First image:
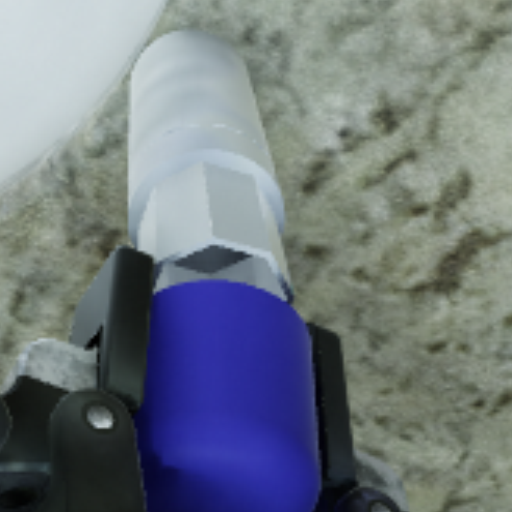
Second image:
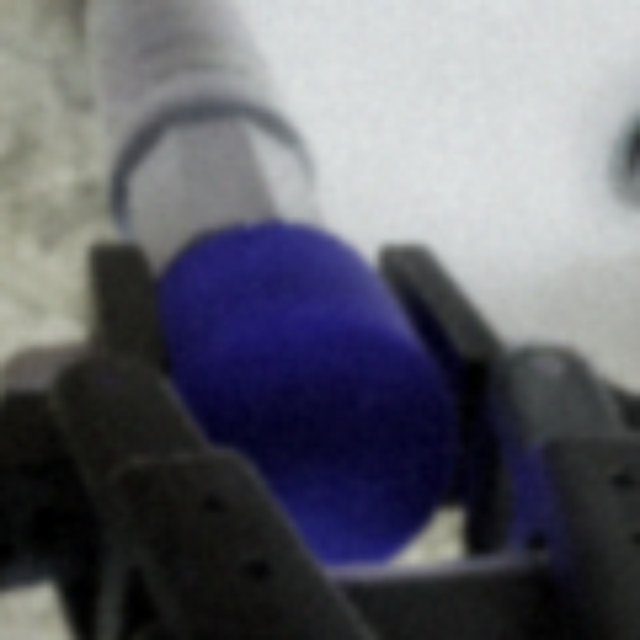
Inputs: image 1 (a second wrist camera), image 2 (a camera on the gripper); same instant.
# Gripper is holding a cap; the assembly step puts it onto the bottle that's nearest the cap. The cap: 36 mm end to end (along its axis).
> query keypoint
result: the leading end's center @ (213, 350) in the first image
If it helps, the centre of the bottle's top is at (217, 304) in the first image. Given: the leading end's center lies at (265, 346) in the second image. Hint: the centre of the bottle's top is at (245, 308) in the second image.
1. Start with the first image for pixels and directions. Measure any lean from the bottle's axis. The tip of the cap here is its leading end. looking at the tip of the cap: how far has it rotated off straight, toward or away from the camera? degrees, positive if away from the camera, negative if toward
-9.7°

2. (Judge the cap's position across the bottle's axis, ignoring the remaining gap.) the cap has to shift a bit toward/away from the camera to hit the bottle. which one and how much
toward, 1.7 mm

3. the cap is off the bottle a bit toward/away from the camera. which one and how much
away, 1.7 mm

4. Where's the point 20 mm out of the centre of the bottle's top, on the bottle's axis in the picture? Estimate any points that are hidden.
(224, 367)

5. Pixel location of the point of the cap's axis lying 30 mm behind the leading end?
(210, 486)

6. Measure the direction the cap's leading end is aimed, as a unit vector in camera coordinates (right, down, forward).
[0.04, -0.71, 0.70]

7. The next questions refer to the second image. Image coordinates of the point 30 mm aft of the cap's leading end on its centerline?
(310, 459)

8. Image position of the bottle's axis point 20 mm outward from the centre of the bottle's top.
(270, 394)

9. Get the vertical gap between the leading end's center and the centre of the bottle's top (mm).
12.6 mm

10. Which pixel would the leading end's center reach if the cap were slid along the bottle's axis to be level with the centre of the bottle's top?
(250, 295)

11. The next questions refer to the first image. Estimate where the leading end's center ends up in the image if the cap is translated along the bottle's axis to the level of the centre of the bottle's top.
(209, 311)
